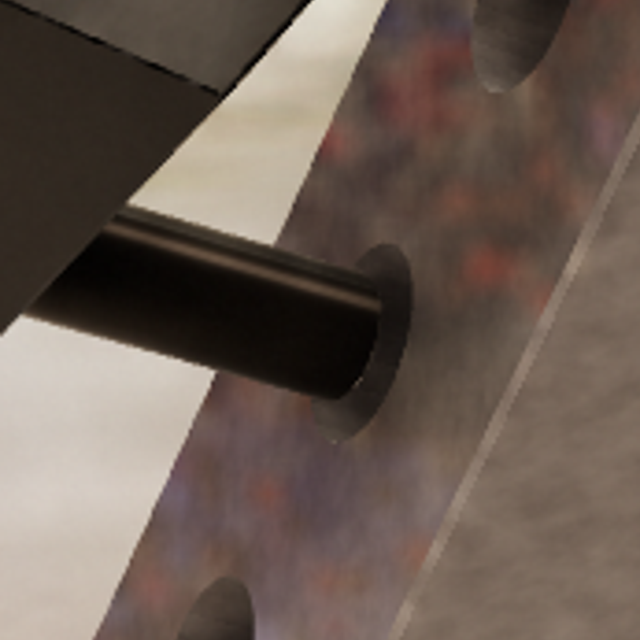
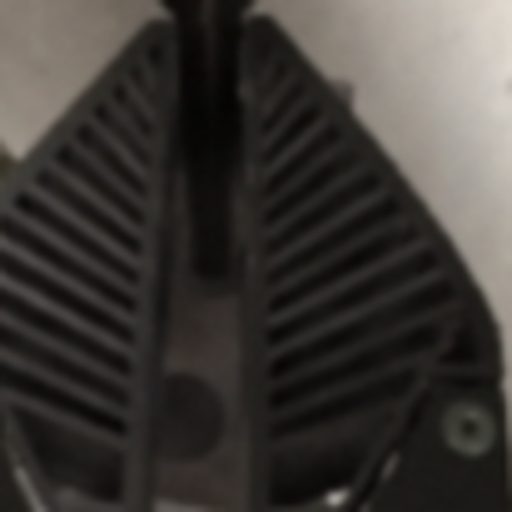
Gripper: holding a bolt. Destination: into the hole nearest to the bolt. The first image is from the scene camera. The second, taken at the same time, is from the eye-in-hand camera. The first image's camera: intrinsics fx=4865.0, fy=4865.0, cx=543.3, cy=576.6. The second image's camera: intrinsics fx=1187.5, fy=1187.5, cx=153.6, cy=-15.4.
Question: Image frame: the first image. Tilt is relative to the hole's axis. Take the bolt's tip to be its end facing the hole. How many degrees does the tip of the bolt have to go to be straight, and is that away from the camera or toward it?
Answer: 4°, toward the camera
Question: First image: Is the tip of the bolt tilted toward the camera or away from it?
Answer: away
